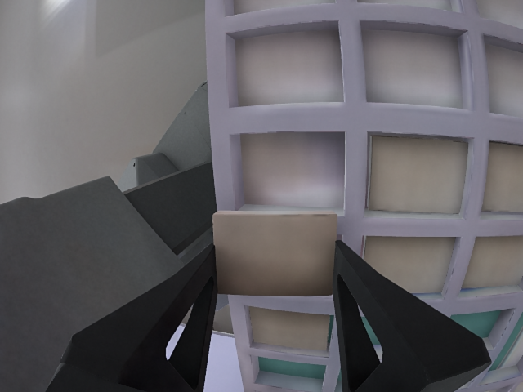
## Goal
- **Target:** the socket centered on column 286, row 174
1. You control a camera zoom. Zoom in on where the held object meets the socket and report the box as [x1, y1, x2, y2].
[190, 90, 470, 370]
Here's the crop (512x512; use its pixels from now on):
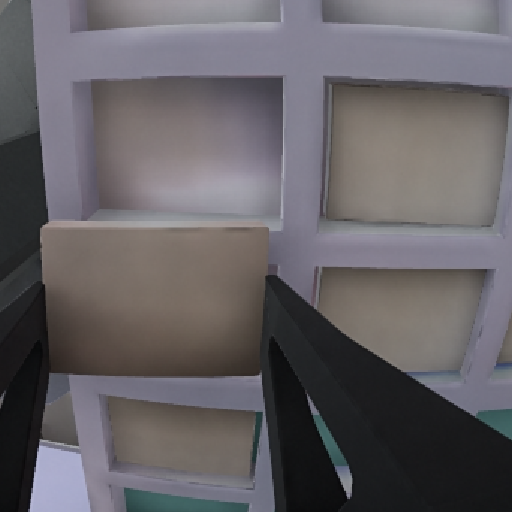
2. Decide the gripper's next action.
Tilt the held object's back end 12° to the left and 11° toward the bottom of the picture, pivoting on its leading end. Move the held object 32.0 mm toward the top of the picture. Then slide it straight in.
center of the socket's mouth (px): [176, 155]
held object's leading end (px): [155, 293]
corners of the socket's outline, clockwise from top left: [71, 81], [285, 75], [282, 232], [82, 224]
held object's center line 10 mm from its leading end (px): [154, 307]
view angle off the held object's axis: 18°
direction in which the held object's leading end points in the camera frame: [0.08, -0.10, 0.99]
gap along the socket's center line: 17.5 mm
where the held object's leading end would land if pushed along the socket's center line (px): [169, 265]
